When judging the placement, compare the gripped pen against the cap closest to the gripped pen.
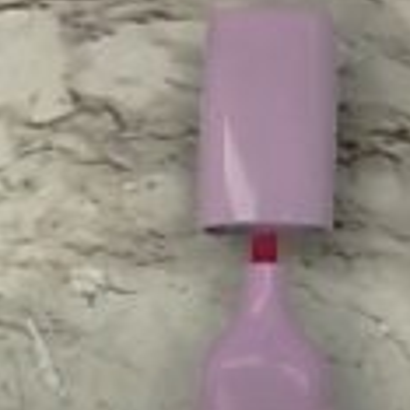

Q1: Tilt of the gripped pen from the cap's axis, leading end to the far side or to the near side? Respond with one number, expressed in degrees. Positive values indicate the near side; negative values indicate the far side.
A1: +1
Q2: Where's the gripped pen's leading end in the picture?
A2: (265, 231)
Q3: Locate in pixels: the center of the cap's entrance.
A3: (265, 229)
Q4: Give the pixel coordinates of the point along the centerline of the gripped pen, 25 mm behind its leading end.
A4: (263, 377)
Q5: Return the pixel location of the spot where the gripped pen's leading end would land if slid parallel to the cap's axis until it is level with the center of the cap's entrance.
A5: (265, 217)
